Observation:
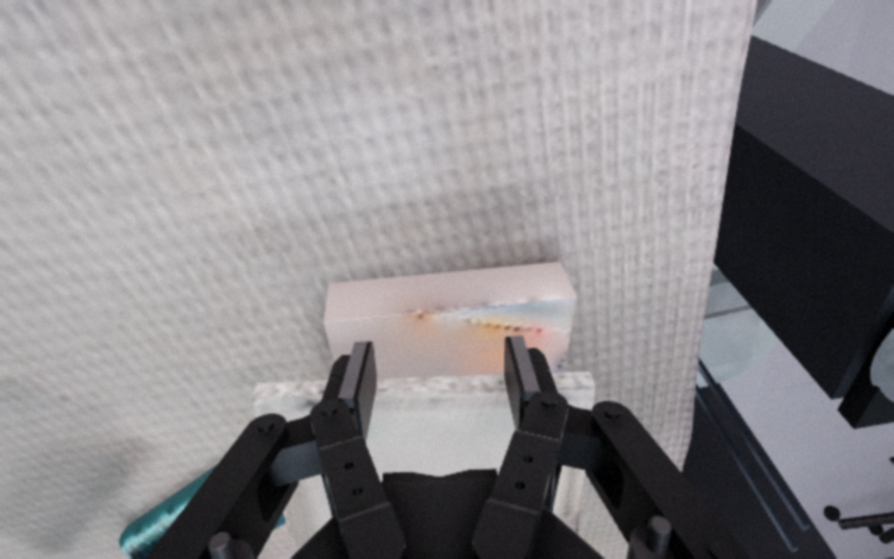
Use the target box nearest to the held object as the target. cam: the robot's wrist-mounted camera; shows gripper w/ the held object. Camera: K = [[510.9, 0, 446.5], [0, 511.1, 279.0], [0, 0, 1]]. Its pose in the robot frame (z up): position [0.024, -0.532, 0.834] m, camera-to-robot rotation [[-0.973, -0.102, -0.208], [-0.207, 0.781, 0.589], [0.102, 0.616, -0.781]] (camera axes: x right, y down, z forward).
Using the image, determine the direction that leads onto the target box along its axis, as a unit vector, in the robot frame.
[0.00, 0.00, -1.00]

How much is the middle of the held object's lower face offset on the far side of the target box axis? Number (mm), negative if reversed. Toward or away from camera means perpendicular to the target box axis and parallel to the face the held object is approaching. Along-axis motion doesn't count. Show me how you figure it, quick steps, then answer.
Leading end at (431, 458), target box at (454, 375)
Gap along the axis ≈ 44.8 mm
Pushed straight on, it lands at (425, 383)
Its miss has a component of 4.5 px farther from the camera
Scale that way ≈ 1.24 px/mm
Offset = 4.5 / 1.24 = 3.6 mm
Answer: 3.6

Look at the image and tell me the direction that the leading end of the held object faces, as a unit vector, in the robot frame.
[-0.11, 0.11, -0.99]

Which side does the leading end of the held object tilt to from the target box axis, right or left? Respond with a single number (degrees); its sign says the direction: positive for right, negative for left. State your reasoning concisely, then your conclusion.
Leading end at (431, 458)
10 mm back along its center line: (431, 476)
If it were straight, that would be at (433, 478)
The difference has a component of 1.7 px left
At about 2.22 px/mm, that's 1.7 / 2.22 = 0.8 mm
Its tail end leans asin(0.8 / 10) = 5° that way, so its leading end points right
Answer: 5

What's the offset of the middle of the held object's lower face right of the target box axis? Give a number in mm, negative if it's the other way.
-16.1

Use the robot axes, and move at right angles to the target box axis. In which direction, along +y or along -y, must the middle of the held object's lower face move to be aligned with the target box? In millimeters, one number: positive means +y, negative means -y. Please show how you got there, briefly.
Move right ≈ 16.1 mm, along [-0.96, -0.28, 0.00]
Move farther from the camera ≈ -3.6 mm, along [-0.28, 0.96, 0.00]
y: 16.1 × -0.28 + -3.6 × 0.96 = -8.0 mm
Answer: -8.0

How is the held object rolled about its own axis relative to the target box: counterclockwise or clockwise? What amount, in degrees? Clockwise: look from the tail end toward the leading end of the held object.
clockwise, 1°

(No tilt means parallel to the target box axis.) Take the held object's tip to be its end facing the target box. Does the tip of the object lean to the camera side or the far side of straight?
It leans to the far side, by 8°.

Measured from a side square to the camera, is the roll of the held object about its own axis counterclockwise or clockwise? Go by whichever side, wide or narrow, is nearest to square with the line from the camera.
counterclockwise
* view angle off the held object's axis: 50°
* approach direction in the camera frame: [-0.10, -0.62, 0.78]
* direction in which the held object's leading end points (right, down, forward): [-0.02, -0.51, 0.86]
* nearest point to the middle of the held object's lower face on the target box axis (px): (465, 449)
